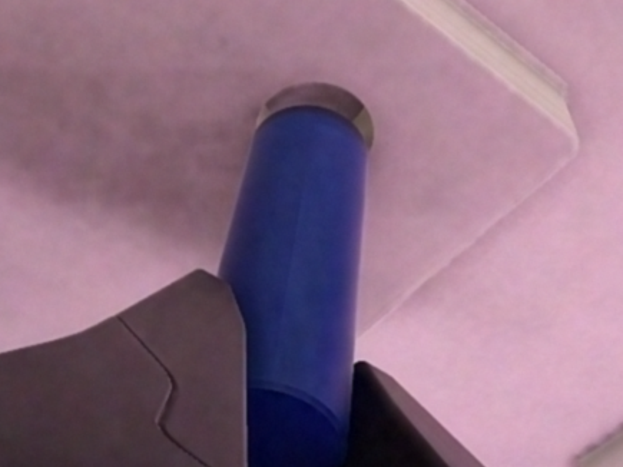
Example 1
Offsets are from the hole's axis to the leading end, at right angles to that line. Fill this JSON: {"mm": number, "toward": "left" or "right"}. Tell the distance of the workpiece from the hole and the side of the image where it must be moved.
{"mm": 0.6, "toward": "right"}

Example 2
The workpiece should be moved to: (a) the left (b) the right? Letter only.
b

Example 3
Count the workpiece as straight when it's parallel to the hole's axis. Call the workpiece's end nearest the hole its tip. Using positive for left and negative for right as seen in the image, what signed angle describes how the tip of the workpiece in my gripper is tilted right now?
-4°

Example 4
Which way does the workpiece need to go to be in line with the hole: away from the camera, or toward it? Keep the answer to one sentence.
It needs to go away from the camera.

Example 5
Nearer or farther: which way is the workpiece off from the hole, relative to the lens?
Nearer

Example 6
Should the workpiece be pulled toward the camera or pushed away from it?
pushed
